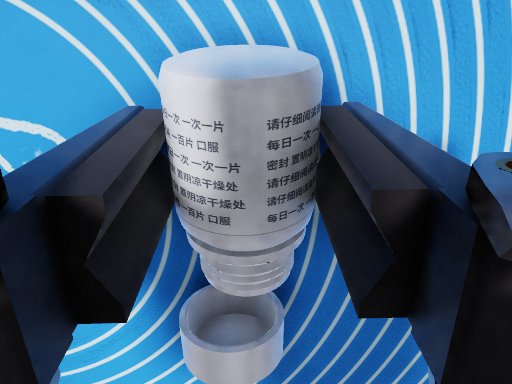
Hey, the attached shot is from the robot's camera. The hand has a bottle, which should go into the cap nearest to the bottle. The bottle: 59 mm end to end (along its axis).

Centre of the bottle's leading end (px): (247, 266)
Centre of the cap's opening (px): (231, 311)
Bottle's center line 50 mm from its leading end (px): (241, 95)
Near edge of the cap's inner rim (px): (232, 345)
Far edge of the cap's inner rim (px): (231, 283)
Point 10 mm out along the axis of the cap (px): (230, 284)
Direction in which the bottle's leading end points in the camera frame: [0.02, 0.87, 0.49]
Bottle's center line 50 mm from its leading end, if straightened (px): (242, 91)
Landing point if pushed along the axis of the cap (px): (248, 309)

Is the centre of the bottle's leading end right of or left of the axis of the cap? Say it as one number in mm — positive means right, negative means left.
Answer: +5.2

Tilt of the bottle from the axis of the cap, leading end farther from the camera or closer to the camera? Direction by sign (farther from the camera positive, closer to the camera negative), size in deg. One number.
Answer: +5

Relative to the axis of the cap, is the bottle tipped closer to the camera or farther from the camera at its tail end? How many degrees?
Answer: Closer, 5 deg
